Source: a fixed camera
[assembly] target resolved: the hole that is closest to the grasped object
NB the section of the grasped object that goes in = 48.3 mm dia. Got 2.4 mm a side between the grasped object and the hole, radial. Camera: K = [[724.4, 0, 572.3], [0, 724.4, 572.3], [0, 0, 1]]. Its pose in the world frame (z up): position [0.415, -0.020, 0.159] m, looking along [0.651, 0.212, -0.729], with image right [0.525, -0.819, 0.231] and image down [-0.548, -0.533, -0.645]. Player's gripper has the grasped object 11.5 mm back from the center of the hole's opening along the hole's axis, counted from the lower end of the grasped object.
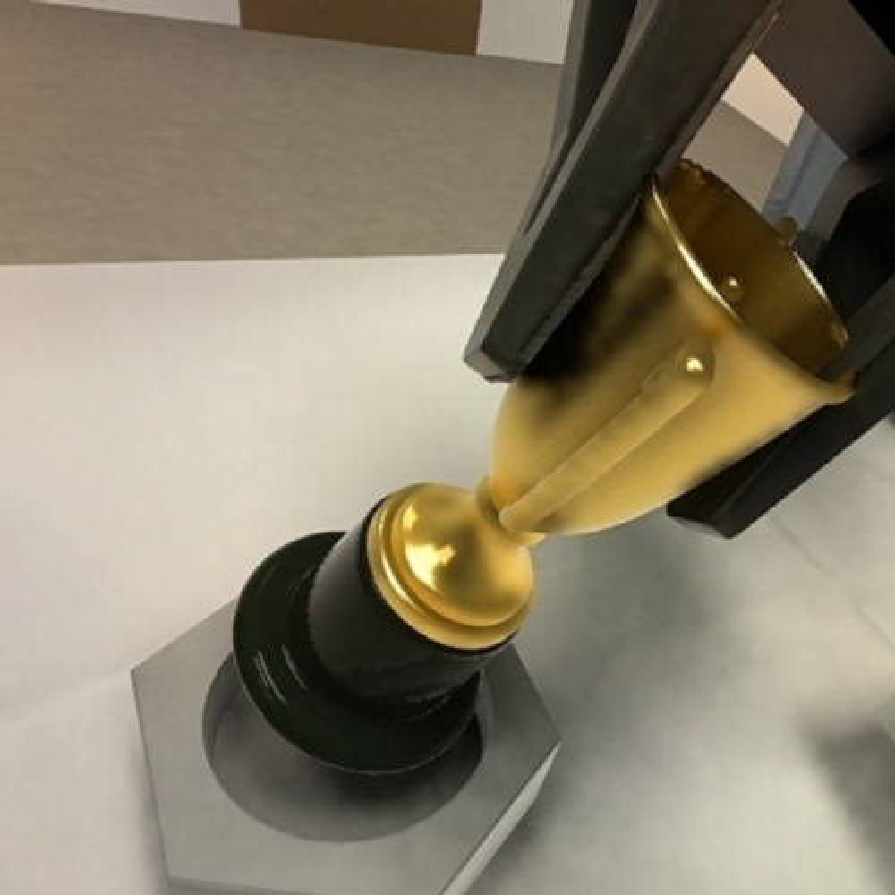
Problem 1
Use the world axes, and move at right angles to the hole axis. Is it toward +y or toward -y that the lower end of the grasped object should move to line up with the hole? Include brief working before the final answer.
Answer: Move to the right ≈ -2.0 mm, along [0.67, -0.75, 0.00]
Move away from the viewer ≈ -5.9 mm, along [0.75, 0.67, 0.00]
y: -2.0 × -0.75 + -5.9 × 0.67 = -2.5 mm
Final answer: -y

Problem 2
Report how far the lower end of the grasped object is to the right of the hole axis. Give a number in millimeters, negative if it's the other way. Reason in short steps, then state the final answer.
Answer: Lower end at [368, 645], hole at [355, 704]
Gap along the axis ≈ 11.5 mm
Pushed straight in, it lands at [366, 678]
Its miss has a component of 10.6 px to the right
Scale that way ≈ 5.31 px/mm
Offset = 10.6 / 5.31 = 2.0 mm
Final answer: 2.0

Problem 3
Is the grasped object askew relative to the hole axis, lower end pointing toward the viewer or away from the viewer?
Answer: away

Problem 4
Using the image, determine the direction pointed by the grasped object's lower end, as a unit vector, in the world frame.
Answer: [-0.16, 0.38, -0.91]

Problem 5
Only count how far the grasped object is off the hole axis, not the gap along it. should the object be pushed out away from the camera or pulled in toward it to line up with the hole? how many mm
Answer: pulled in toward the camera, 5.9 mm

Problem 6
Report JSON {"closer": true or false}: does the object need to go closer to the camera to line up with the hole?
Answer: {"closer": true}

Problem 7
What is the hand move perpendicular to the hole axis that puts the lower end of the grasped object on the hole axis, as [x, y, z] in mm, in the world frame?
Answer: [-5.7, -2.4, 0.0]

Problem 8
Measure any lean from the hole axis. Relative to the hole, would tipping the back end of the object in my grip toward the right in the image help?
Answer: No

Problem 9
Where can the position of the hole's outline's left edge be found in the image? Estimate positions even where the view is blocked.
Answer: [203, 707]

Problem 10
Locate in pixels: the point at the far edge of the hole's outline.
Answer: [359, 596]

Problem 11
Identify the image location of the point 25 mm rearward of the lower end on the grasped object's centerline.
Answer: [432, 584]

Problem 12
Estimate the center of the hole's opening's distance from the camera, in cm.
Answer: 14.8 cm

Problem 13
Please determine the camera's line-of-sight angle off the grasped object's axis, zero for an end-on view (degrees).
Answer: 35

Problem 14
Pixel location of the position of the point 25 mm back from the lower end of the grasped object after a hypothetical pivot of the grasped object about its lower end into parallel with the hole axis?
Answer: [371, 557]
